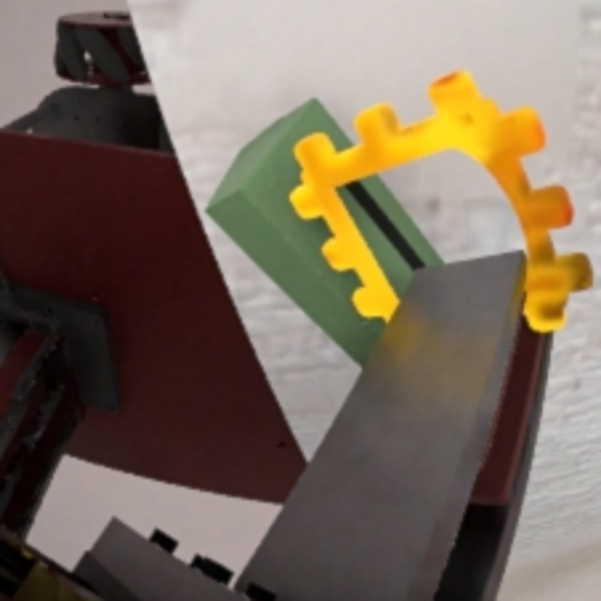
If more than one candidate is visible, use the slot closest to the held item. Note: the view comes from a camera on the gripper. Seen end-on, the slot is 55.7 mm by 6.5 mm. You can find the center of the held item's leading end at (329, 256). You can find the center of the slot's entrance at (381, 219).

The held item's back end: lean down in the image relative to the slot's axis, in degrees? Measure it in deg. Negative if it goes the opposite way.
5
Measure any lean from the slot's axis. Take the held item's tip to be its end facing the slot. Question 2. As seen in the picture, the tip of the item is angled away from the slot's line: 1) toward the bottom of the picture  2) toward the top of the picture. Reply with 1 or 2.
2
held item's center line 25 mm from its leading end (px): (424, 235)
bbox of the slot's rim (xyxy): [322, 144, 430, 284]
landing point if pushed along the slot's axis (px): (303, 265)
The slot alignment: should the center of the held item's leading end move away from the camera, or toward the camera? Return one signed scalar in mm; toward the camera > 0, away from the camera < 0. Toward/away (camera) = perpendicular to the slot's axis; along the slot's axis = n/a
-37.6
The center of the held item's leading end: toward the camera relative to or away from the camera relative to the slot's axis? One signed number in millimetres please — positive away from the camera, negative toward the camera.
-37.6
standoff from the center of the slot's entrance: 8.7 mm
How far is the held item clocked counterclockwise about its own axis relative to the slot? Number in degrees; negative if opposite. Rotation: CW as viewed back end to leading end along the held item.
-9
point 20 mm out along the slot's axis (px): (437, 198)
